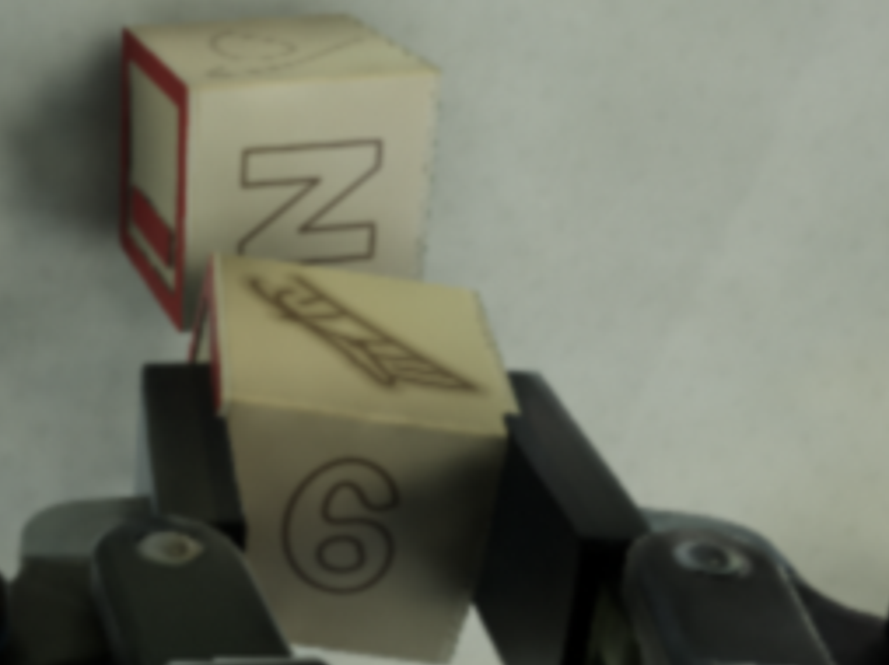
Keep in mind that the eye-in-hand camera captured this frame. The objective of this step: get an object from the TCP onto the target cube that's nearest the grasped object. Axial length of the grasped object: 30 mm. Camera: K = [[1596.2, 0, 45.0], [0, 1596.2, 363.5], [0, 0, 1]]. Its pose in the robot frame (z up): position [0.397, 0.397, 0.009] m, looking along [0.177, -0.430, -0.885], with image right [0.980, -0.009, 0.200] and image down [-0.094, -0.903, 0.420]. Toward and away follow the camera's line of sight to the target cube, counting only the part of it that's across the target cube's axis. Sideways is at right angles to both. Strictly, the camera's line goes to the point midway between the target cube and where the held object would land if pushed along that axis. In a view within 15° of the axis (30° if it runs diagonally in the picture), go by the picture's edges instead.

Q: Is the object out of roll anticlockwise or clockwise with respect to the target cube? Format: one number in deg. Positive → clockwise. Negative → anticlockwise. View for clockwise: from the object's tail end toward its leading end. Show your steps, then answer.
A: Across its leading end, its midline runs from [186, 361] to [440, 398]
Matched to the target cube, that would run from [184, 376] to [444, 383]
So it's rolled about 8° clockwise
Answer: 8

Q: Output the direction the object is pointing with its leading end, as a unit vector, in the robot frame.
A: [0.25, 0.11, -0.96]

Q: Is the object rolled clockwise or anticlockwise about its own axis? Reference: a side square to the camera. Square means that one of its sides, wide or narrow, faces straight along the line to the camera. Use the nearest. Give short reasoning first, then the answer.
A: Across its leading end, its midline runs from [186, 361] to [440, 398]
Square to the camera, that would run from [186, 400] to [444, 359]
So it's rolled about 20° clockwise
Answer: Clockwise

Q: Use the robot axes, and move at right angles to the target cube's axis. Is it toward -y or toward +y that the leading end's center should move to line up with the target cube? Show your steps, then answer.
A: Move to the right ≈ 13.0 mm, along [0.75, 0.66, 0.00]
Move further from the camera ≈ -13.3 mm, along [0.66, -0.75, 0.00]
y: 13.0 × 0.66 + -13.3 × -0.75 = 18.6 mm
Answer: +y

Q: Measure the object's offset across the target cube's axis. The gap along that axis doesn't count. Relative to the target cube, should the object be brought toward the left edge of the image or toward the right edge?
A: It should be brought toward the right edge.

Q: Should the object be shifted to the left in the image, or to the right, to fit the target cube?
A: It should be shifted to the right.

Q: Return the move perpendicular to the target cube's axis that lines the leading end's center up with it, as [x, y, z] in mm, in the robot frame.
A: [1.0, 18.5, 0.0]

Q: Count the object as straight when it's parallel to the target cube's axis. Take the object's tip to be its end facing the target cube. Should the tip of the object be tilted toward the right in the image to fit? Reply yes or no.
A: no

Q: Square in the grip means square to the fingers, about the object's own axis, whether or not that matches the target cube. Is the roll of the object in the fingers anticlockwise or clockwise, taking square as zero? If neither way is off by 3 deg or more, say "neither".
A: Clockwise

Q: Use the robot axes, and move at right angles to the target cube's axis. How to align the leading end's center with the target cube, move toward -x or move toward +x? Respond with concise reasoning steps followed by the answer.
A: Move to the right ≈ 13.0 mm, along [0.75, 0.66, 0.00]
Move further from the camera ≈ -13.3 mm, along [0.66, -0.75, 0.00]
x: 13.0 × 0.75 + -13.3 × 0.66 = 1.0 mm
Answer: +x

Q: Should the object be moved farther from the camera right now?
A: No

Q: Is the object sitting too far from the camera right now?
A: Yes
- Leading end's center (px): [313, 380]
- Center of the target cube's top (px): [309, 205]
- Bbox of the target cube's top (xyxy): [180, 69, 444, 335]
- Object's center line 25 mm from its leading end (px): [335, 511]
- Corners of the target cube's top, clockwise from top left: [187, 86], [444, 69], [419, 313], [180, 335]
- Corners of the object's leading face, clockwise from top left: [210, 248], [476, 287], [408, 499], [164, 465]
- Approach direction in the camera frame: [-0.20, -0.42, 0.89]
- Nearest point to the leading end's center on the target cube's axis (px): [333, 228]
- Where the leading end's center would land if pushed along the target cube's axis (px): [291, 353]
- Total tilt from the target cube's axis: 16 deg
